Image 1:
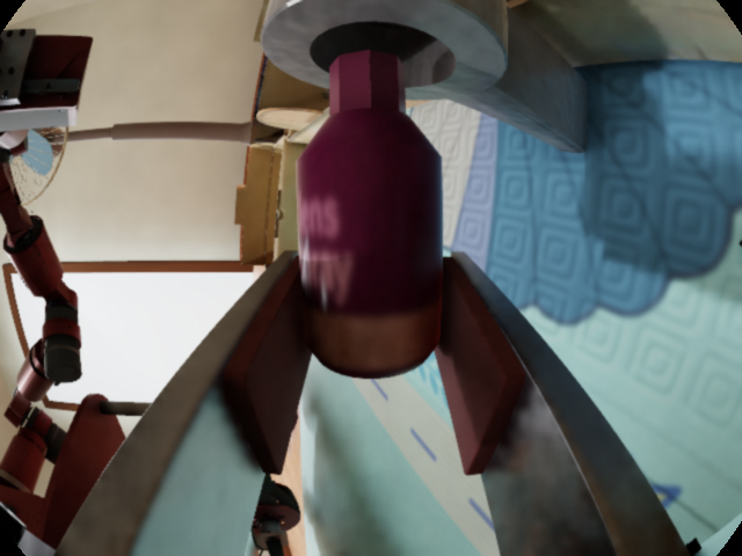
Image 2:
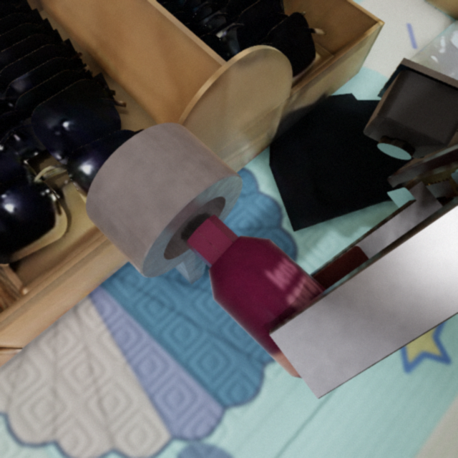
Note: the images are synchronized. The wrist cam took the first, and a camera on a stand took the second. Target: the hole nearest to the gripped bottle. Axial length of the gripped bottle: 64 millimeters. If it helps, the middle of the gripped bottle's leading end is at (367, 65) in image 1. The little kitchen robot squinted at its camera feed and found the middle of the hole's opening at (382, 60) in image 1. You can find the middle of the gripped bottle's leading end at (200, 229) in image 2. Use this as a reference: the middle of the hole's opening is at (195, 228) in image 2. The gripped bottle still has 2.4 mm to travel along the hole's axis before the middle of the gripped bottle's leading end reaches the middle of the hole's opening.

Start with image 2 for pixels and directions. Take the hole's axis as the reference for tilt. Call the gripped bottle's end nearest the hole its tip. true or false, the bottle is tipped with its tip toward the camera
true
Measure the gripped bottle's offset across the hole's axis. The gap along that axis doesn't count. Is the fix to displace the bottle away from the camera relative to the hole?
Yes
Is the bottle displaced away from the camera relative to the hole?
No
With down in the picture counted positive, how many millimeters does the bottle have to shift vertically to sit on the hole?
0.9 mm
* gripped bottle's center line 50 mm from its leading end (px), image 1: (372, 290)
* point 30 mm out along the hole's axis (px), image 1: (367, 188)
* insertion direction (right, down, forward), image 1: [0.11, -0.96, -0.24]
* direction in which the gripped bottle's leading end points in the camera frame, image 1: [-0.02, -0.97, -0.25]
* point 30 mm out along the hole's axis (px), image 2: (251, 282)
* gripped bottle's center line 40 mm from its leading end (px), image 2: (277, 302)
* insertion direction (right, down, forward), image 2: [-0.71, -0.67, 0.21]
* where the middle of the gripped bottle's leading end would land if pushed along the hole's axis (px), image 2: (195, 225)
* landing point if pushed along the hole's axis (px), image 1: (368, 56)
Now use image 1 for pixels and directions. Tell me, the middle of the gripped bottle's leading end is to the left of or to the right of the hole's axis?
left
